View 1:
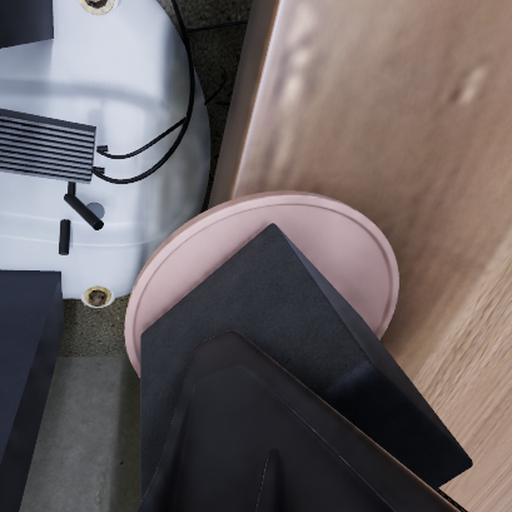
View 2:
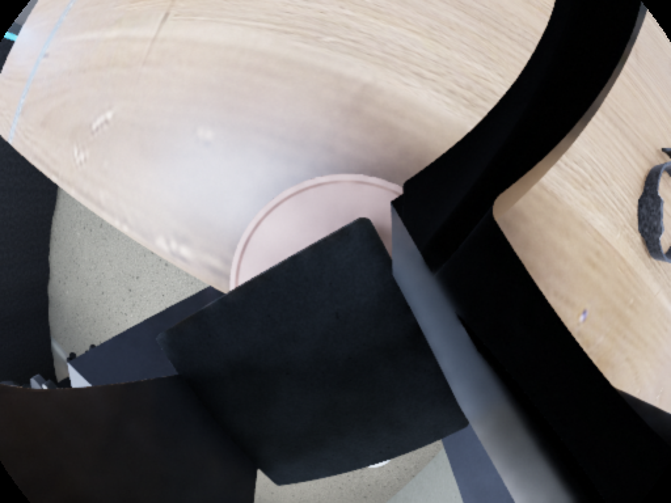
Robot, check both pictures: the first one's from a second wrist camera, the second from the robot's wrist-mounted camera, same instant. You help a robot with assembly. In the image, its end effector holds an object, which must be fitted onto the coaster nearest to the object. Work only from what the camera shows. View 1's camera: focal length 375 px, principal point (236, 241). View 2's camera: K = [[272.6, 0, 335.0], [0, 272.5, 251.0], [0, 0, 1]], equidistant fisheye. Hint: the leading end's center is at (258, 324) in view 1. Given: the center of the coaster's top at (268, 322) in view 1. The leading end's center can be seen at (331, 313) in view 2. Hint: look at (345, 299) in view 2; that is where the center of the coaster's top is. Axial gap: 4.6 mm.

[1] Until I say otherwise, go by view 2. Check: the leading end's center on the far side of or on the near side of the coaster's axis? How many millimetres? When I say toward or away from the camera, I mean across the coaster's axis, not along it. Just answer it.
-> Far side, 4.7 mm
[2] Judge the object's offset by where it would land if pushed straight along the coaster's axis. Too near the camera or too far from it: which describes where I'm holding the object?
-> Too far from it.
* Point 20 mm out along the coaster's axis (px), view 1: (288, 368)
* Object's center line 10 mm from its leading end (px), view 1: (267, 347)
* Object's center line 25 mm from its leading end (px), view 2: (323, 342)
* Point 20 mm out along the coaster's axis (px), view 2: (344, 318)
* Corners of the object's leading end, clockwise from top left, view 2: (239, 285), (361, 216), (424, 336), (306, 389)
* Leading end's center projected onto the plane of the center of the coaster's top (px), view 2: (332, 309)
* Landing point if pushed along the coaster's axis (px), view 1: (255, 315)
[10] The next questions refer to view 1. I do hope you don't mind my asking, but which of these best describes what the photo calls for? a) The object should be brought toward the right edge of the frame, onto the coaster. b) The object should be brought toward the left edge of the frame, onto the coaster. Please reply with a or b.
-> a
